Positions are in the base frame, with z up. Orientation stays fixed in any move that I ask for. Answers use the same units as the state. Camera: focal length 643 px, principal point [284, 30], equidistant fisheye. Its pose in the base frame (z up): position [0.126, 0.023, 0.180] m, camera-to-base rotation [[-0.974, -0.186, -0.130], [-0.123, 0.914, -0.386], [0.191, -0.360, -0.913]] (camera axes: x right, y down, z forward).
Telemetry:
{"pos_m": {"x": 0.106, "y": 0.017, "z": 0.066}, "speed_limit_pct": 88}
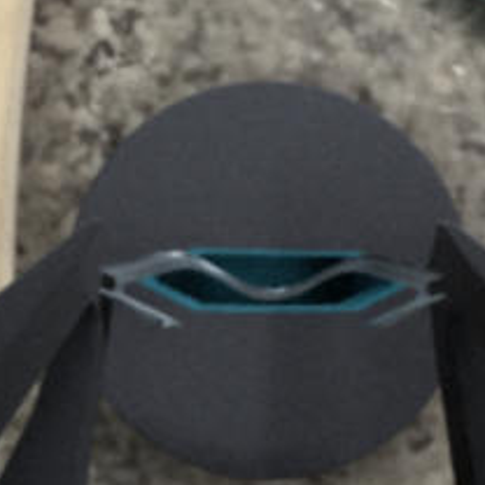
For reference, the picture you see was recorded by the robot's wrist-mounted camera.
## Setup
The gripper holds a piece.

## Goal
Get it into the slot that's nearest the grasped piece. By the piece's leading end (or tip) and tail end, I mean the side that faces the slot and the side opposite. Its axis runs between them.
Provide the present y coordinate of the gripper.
0.017

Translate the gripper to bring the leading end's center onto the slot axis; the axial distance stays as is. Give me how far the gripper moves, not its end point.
{"x": -0.007, "y": -0.004, "z": 0.000}
